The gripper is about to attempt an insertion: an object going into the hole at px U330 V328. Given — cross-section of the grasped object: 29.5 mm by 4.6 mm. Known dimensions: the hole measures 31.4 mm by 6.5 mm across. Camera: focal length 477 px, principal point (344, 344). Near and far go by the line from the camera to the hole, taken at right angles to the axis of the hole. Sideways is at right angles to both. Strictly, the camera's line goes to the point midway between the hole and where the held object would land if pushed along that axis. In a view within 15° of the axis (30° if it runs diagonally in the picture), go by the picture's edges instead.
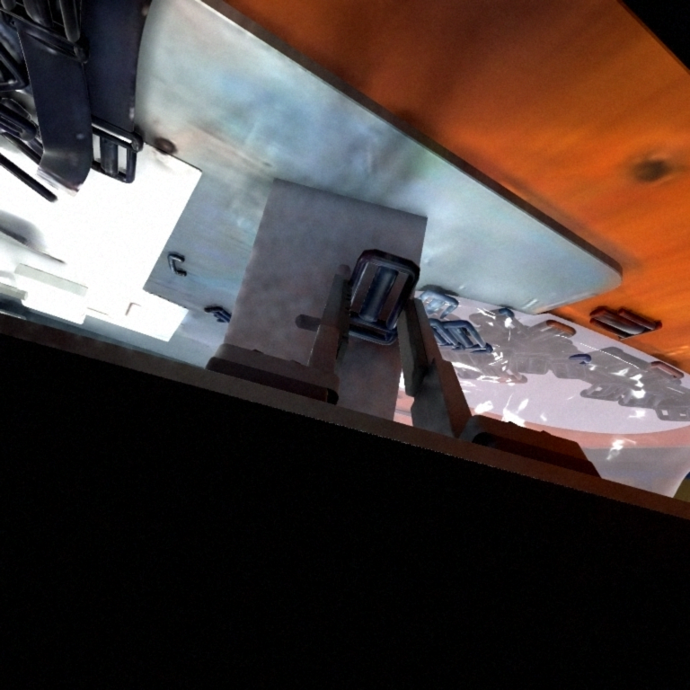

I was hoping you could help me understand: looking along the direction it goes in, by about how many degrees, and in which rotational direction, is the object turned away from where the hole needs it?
2° clockwise

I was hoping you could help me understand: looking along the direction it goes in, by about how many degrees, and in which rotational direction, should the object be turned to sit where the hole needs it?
2° counterclockwise

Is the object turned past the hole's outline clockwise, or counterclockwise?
clockwise

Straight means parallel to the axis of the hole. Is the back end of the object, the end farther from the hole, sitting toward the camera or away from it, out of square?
Away from it

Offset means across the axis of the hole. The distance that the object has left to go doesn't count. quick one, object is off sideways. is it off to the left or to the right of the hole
to the right
